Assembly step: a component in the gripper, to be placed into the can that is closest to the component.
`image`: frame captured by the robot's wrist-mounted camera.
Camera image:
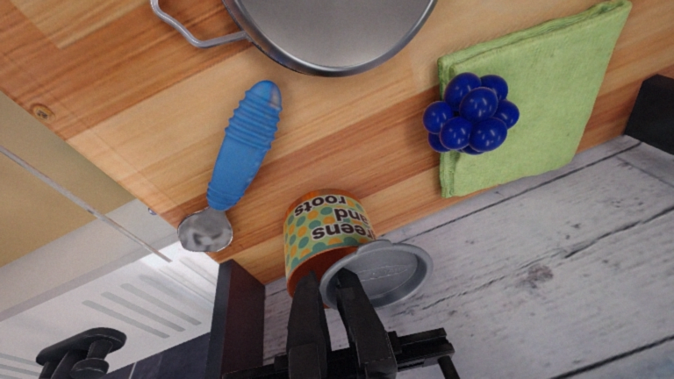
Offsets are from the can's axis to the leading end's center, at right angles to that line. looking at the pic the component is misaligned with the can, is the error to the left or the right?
to the right
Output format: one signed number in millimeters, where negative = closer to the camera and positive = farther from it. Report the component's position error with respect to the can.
-6.6
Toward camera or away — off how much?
6.6 mm toward the camera.
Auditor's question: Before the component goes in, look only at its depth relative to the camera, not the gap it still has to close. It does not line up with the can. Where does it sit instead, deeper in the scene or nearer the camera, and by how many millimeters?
Nearer the camera, 6.6 mm
